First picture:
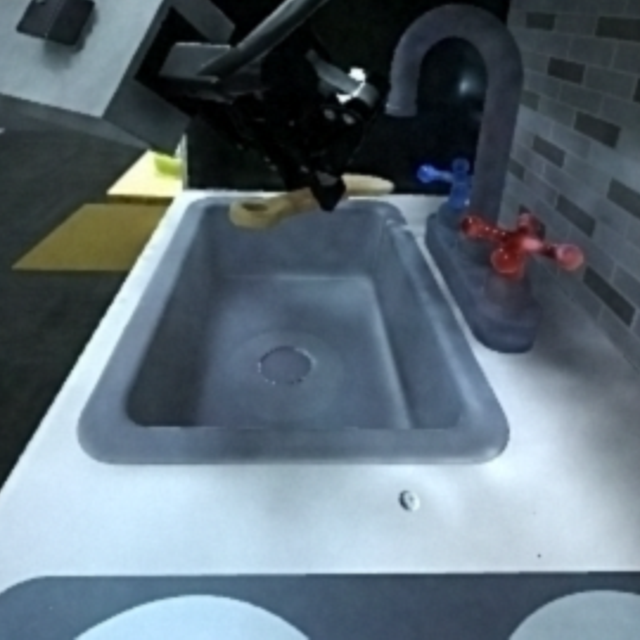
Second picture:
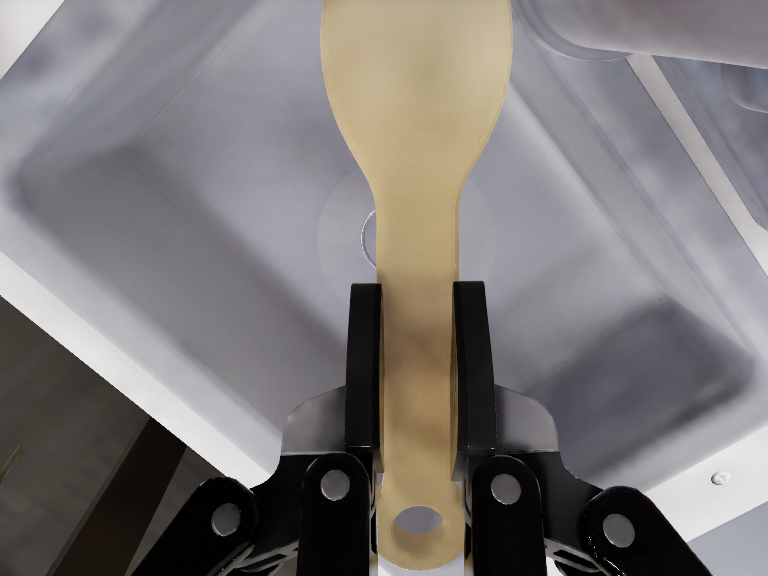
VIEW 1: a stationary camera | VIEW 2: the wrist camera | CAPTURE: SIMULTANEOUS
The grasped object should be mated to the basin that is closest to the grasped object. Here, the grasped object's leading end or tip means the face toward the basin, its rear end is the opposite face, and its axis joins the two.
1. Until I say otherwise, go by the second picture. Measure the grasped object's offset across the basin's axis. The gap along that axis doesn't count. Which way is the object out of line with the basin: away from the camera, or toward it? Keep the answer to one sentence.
It is out of line toward the camera.
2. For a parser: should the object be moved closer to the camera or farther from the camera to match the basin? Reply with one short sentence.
It should be moved farther from the camera.
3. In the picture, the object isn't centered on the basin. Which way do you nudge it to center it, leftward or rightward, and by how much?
Leftward, 2.1 mm
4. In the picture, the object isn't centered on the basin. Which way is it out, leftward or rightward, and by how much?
Rightward, 2.1 mm
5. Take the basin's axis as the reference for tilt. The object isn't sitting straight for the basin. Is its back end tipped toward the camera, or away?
Toward
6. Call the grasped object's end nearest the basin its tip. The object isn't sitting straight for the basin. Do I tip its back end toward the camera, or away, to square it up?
Away
